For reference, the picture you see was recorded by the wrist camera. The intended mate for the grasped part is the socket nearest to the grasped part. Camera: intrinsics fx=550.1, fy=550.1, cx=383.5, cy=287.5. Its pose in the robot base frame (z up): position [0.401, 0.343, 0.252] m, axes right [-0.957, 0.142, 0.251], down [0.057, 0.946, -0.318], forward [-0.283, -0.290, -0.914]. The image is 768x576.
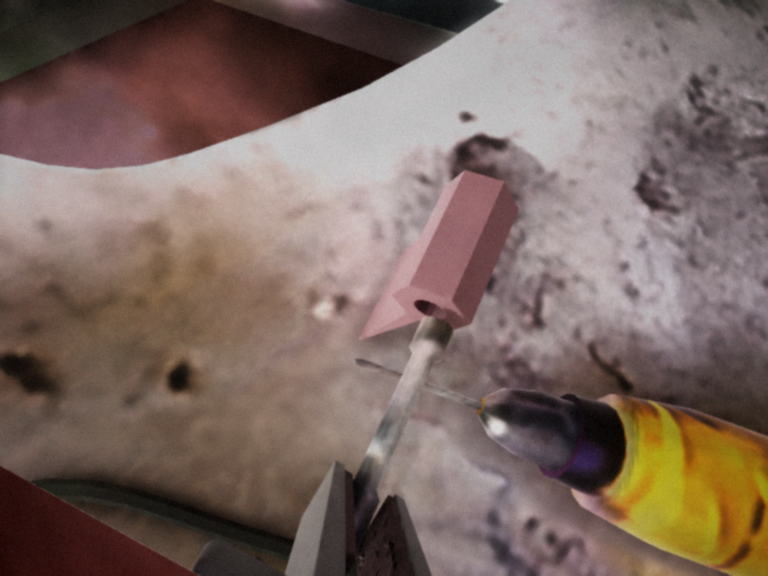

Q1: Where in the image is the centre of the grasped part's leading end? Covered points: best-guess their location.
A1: x=437, y=325
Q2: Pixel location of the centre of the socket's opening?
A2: x=430, y=309
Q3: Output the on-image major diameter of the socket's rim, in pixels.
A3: 35 px
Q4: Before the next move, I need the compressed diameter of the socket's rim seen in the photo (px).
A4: 14 px
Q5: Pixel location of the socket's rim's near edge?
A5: x=432, y=303
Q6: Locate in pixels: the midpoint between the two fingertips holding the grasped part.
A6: x=353, y=510
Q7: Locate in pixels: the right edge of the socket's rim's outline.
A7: x=446, y=316
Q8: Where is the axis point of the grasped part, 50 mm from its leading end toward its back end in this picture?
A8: x=377, y=459
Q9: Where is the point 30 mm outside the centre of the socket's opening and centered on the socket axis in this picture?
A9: x=396, y=383
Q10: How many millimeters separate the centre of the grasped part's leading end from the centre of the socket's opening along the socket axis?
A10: 5.7 mm
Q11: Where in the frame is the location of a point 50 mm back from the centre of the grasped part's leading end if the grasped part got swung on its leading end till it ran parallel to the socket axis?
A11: x=378, y=460
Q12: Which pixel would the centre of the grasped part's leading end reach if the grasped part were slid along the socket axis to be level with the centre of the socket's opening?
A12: x=443, y=311
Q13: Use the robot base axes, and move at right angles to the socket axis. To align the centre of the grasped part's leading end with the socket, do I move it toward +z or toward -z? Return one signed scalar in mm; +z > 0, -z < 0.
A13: -4.1
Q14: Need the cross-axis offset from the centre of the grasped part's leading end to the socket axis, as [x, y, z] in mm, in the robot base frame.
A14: [3.4, -2.3, -4.1]
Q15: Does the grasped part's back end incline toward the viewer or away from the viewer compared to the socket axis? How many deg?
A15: toward, 1°
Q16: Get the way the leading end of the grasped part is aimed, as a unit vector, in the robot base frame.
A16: [-0.56, -0.83, -0.01]
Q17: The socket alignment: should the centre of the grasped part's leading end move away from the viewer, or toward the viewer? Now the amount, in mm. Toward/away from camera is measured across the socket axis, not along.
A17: away, 3.2 mm
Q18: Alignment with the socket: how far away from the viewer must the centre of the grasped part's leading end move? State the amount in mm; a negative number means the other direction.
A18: 3.2
